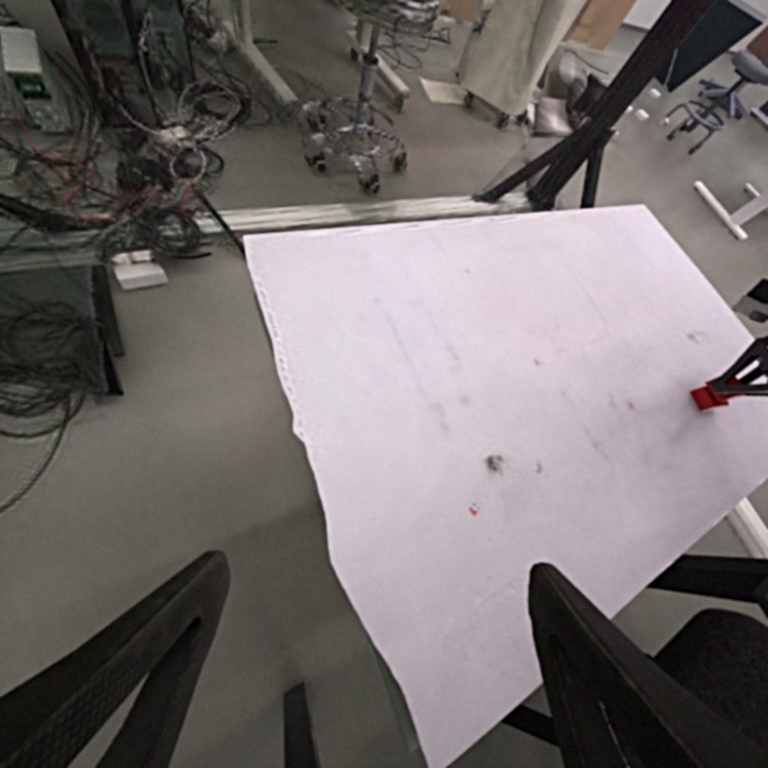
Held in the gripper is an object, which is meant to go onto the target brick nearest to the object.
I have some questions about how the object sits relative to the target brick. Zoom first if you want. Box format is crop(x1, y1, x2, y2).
crop(668, 340, 768, 440)
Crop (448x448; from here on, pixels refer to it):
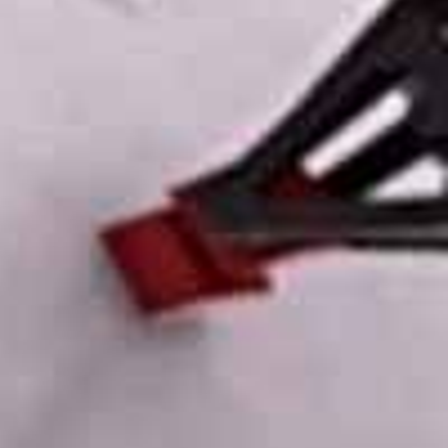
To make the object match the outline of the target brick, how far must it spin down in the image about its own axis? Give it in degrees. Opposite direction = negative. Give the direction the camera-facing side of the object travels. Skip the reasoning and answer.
-3
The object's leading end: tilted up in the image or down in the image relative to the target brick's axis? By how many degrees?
4° down
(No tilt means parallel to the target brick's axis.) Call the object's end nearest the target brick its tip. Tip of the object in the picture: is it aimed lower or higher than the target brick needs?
lower
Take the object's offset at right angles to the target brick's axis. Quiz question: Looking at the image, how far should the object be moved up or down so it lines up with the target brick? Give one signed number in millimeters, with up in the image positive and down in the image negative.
-4.8 mm
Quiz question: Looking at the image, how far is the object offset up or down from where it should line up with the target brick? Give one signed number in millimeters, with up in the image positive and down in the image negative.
+4.8 mm
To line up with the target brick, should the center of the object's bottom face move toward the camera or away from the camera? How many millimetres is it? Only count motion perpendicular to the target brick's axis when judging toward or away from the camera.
Unclear from this view: somewhere between 0.0 mm and 11.0 mm away. A closer look or another angle would help.
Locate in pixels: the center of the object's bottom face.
[224, 230]
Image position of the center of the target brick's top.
[225, 247]
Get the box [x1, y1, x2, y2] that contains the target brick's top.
[172, 203, 278, 293]
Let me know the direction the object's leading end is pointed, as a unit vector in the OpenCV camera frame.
[-0.27, 0.47, 0.84]
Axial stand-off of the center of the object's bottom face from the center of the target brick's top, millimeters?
4.6 mm
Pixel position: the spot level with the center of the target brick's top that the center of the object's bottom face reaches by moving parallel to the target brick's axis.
[207, 236]
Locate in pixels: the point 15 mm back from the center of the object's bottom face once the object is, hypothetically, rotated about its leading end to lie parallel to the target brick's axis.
[282, 211]
